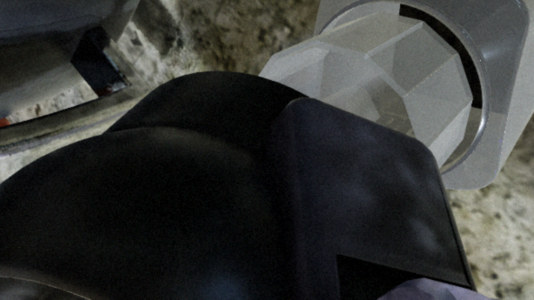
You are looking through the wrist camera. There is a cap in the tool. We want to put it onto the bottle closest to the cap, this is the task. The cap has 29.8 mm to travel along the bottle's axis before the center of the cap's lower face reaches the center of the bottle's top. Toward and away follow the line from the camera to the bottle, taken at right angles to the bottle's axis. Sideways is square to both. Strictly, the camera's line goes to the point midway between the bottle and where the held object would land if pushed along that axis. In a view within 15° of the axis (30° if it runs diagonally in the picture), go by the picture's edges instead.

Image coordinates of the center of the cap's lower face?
(252,203)

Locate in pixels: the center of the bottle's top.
(327,140)

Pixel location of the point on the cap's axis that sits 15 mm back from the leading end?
(209,270)

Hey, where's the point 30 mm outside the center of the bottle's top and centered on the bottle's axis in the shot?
(240,206)

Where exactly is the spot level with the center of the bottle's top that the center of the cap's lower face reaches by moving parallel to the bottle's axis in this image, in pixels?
(337,137)

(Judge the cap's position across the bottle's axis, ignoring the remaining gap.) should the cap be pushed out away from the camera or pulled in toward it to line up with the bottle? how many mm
pushed out away from the camera, 2 mm

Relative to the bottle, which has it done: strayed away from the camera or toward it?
toward

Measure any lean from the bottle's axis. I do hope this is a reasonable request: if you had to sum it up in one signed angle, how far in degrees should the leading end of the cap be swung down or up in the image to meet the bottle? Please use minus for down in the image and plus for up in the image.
-14.3°

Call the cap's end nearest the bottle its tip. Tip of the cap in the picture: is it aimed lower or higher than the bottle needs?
higher
